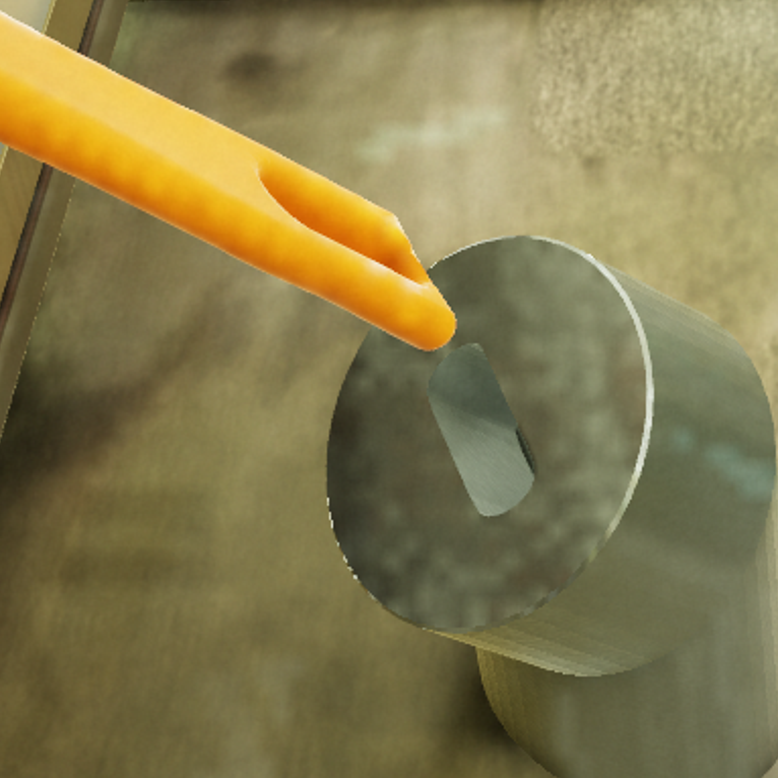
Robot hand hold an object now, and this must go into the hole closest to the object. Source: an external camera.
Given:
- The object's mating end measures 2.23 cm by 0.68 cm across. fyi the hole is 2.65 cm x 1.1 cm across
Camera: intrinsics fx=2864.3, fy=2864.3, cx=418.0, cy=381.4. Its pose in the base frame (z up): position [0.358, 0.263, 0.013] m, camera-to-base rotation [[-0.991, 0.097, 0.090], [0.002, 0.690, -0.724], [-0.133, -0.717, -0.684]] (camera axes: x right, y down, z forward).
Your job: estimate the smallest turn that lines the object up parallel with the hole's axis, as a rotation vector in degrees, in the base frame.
[0, 1, -1]
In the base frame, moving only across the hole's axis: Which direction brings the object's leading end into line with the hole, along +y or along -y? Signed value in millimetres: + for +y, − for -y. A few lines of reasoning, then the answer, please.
Move down in the image ≈ 13.6 mm, along [0.49, 0.62, -0.61]
Move farther from the camera ≈ 11.1 mm, along [0.69, -0.70, -0.16]
y: 13.6 × 0.62 + 11.1 × -0.7 = 0.7 mm
=> 0.7
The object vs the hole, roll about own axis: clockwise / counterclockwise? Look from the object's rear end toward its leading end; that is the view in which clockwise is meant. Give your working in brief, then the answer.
Across its leading end, its midline runs from [399, 302] to [432, 270]
Matched to the hole, that would run from [399, 301] to [433, 272]
So it's rolled about 6° counterclockwise
=> Counterclockwise
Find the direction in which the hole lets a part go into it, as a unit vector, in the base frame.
[-0.53, -0.35, -0.78]
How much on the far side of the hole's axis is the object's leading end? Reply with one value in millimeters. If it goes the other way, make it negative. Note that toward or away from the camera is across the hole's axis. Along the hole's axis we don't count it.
-11.1
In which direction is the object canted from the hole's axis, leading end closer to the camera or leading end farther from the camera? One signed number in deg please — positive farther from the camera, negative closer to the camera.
1
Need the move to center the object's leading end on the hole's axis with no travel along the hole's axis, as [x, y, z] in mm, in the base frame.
[14.4, 0.7, -10.1]
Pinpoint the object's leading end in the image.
[416, 286]
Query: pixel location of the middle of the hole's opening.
[479, 430]
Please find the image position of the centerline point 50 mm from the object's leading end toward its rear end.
[141, 155]
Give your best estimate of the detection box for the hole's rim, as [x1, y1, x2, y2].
[427, 345, 534, 515]
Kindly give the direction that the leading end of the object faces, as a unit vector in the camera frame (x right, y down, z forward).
[0.61, 0.27, 0.75]
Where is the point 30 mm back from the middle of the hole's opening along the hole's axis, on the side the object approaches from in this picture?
[337, 370]
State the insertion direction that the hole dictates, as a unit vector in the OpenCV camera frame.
[0.62, 0.27, 0.73]
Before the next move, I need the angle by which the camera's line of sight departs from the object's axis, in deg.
43 degrees
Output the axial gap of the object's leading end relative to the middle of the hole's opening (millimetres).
34.5 mm
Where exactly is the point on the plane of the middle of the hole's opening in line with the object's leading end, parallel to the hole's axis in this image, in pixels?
[578, 362]
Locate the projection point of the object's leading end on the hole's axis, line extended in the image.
[314, 360]
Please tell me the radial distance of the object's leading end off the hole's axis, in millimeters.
17.6 mm
